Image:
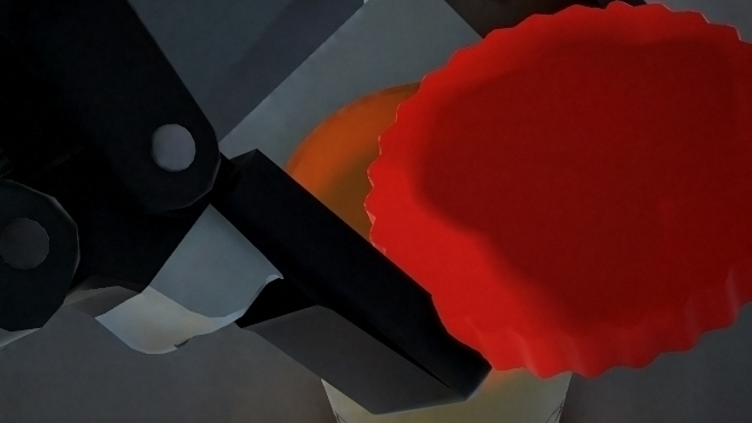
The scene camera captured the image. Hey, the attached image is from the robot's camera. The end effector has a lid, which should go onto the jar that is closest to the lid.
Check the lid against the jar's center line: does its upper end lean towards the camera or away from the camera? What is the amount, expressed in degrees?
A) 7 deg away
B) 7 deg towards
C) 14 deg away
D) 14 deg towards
A
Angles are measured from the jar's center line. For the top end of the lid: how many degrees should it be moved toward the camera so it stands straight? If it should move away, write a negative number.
+7°
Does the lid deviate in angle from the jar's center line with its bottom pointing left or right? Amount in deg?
right, 14 deg
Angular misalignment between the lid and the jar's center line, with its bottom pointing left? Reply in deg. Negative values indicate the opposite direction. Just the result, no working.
-14
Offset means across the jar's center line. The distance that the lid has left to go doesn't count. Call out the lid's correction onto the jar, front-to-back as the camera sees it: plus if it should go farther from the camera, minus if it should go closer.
+13.1 mm
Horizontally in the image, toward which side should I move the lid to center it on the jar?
The left.
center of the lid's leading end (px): (589, 198)
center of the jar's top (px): (438, 212)
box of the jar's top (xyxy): [272, 79, 608, 362]
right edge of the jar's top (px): (610, 215)
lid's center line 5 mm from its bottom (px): (580, 170)
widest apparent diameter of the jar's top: 337 px
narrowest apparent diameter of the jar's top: 281 px
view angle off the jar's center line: 33 deg
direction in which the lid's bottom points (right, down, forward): [0.31, 0.64, 0.70]
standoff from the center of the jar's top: 23.7 mm
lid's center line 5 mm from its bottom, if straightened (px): (591, 174)
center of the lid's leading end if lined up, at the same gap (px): (433, 106)
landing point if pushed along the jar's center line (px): (580, 301)
